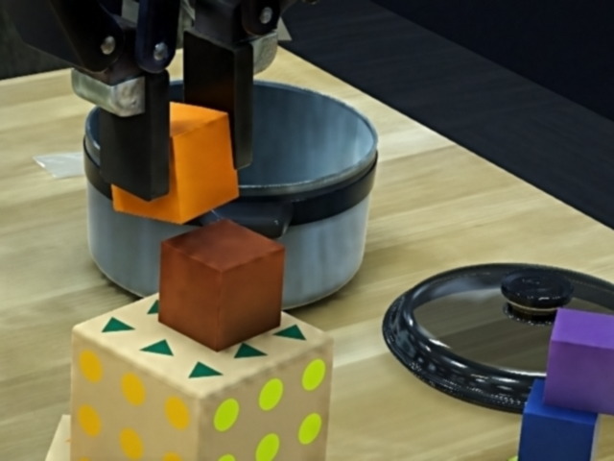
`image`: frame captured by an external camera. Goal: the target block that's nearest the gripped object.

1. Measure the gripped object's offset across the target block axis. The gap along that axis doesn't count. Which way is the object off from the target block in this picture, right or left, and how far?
Left, 13.5 mm
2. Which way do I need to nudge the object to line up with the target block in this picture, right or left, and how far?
Right, 13.5 mm
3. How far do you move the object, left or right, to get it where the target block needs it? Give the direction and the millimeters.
13.5 mm right
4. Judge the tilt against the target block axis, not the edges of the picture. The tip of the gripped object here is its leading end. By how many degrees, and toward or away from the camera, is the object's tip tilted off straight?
5 degrees, toward the camera.
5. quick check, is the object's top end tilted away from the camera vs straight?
yes
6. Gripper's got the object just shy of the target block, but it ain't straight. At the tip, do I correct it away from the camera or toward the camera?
Away
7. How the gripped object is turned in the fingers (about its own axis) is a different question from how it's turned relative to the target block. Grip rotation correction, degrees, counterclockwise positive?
-7°
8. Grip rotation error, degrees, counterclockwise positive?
+7°
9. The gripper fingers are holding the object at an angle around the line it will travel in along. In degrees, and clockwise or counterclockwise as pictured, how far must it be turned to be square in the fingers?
7 degrees, clockwise
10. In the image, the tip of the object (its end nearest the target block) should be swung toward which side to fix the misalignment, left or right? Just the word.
left
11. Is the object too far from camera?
Yes
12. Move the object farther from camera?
No
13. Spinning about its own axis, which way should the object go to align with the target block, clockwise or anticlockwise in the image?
It should go clockwise.
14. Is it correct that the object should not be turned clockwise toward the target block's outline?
No
